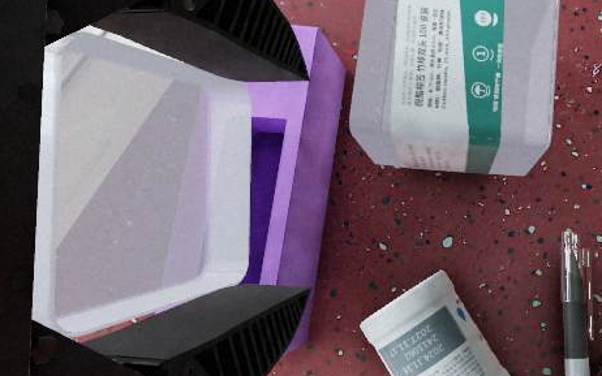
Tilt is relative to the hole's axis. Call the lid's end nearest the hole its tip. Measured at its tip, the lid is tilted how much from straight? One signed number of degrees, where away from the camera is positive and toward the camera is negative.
-6°

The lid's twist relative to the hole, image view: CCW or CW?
CCW

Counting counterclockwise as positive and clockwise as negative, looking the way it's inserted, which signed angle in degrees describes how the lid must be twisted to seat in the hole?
-4°

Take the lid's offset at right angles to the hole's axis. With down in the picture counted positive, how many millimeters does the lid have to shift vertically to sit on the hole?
9 mm

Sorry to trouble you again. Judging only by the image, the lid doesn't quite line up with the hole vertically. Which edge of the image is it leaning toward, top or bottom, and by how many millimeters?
Top, 9 mm

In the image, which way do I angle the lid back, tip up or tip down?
Tip down

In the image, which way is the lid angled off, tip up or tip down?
Tip up
